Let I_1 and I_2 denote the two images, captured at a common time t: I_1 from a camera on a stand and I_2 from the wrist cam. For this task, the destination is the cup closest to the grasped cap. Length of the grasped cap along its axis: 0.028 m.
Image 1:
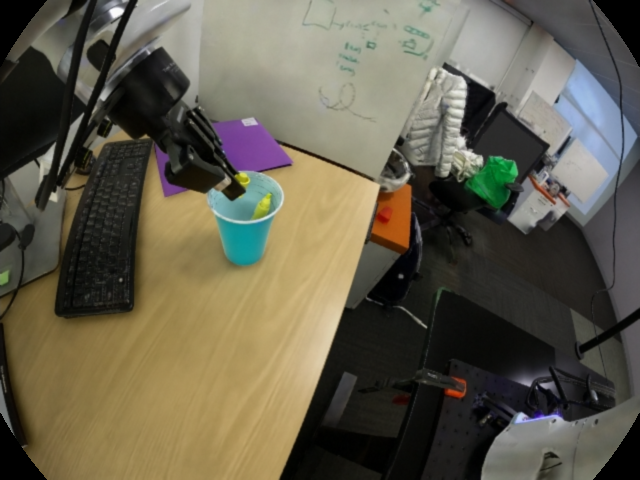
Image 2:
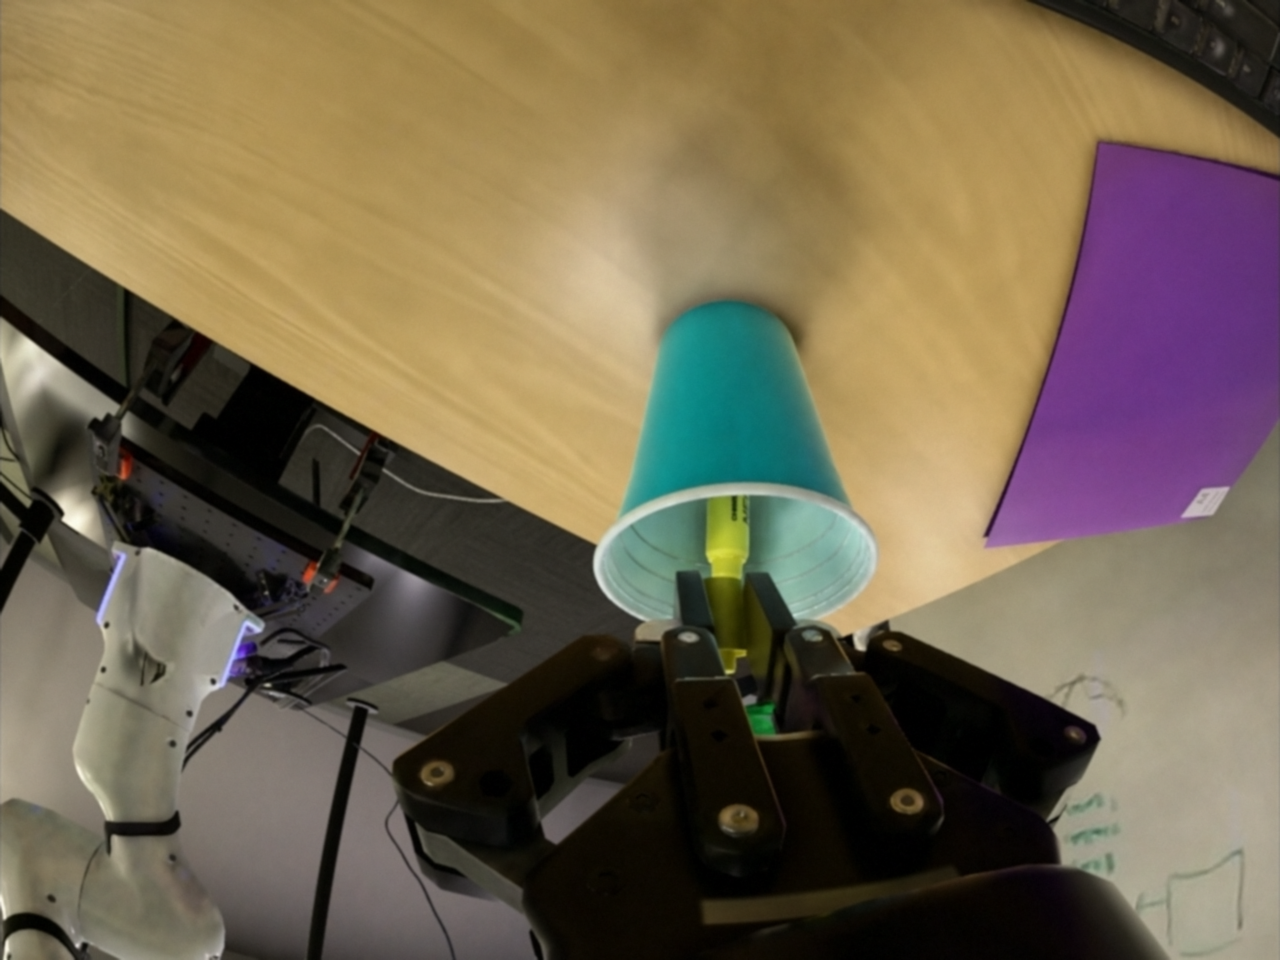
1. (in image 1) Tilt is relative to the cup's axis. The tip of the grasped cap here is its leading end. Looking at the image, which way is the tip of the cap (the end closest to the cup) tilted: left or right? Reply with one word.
left
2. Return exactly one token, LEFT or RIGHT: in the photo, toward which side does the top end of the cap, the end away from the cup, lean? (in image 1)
RIGHT
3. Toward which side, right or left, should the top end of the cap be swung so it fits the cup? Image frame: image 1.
left
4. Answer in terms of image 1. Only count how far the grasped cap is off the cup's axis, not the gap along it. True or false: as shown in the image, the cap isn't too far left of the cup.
False
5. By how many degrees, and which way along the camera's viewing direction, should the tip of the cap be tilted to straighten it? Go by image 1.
5° away from the camera
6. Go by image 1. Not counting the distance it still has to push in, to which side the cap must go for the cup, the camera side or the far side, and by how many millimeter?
To the far side, 9.1 mm.
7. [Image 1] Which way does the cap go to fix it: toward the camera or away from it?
Away from the camera, 9.1 mm.
